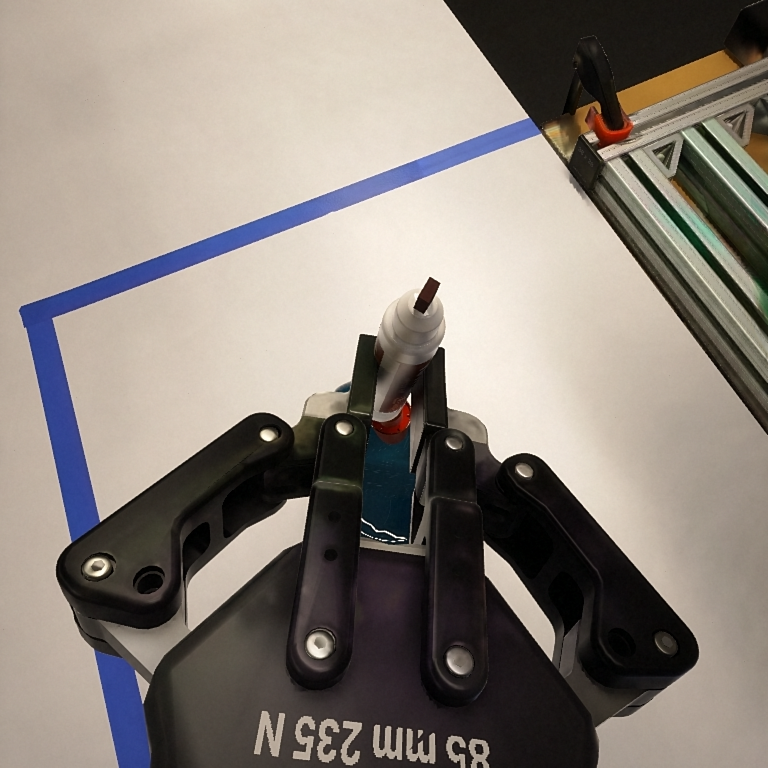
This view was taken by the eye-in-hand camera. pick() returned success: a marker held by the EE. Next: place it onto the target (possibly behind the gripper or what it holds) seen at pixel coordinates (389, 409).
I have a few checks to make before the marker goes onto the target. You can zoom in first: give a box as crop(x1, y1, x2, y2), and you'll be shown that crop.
crop(320, 350, 430, 460)
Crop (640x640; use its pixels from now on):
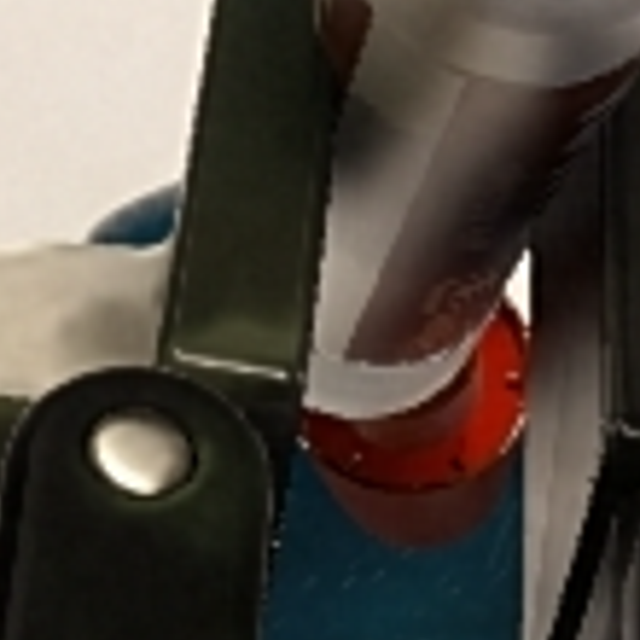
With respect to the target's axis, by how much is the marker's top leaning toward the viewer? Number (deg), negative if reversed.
9
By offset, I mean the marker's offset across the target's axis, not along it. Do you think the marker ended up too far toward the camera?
No
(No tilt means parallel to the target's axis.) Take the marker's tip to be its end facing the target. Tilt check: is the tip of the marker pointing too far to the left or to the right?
left
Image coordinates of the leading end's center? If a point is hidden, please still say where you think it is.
(357, 294)
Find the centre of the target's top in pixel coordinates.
(404, 345)
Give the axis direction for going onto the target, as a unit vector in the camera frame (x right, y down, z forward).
[0.05, 0.38, 0.92]
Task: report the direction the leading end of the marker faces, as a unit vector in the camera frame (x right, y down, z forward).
[-0.10, 0.25, 0.96]
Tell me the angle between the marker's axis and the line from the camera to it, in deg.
14°
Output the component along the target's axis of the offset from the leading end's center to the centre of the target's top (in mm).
2.1 mm
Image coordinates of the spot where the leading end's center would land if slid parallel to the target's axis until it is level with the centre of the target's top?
(358, 305)
